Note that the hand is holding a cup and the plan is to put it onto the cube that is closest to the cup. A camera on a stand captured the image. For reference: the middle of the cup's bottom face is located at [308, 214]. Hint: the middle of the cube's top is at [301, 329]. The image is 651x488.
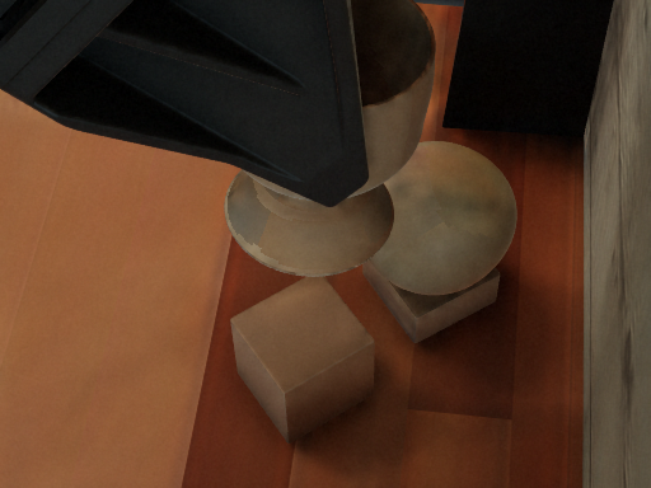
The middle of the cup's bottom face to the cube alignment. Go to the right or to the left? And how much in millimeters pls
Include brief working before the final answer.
Leading end at [308, 214], cube at [301, 329]
Gap along the axis ≈ 46.9 mm
Pushed straight on, it lands at [313, 316]
Its miss has a component of 12.5 px to the right
Scale that way ≈ 3.68 px/mm
Offset = 12.5 / 3.68 = 3.4 mm
So: 3.4 mm left

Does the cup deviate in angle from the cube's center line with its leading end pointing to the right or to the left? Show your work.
Leading end at [308, 214]
10 mm back along its center line: [311, 186]
If it were straight, that would be at [307, 189]
The difference has a component of 3.9 px to the right
At about 4.19 px/mm, that's 3.9 / 4.19 = 0.9 mm
Its upper end leans asin(0.9 / 10) = 5° that way, so its leading end points to the left
So: Left

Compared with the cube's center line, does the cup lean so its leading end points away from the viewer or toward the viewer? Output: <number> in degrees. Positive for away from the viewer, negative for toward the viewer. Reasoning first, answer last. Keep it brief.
Leading end at [308, 214]
10 mm back along its center line: [311, 186]
If it were straight, that would be at [307, 189]
The difference has a component of 3.1 px away from the viewer
At about 3.33 px/mm, that's 3.1 / 3.33 = 0.9 mm
Its upper end leans asin(0.9 / 10) = 5° that way, so its leading end points toward the viewer
So: -5

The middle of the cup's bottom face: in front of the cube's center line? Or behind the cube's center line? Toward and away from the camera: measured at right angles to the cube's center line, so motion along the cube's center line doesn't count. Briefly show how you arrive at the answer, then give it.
Leading end at [308, 214], cube at [301, 329]
Gap along the axis ≈ 46.9 mm
Pushed straight on, it lands at [313, 316]
Its miss has a component of 12.6 px away from the viewer
Scale that way ≈ 3.13 px/mm
Offset = 12.6 / 3.13 = 4.0 mm
So: Behind
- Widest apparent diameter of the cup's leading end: 168 px
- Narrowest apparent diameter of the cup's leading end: 124 px
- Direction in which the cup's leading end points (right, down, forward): [-0.07, 0.65, 0.76]
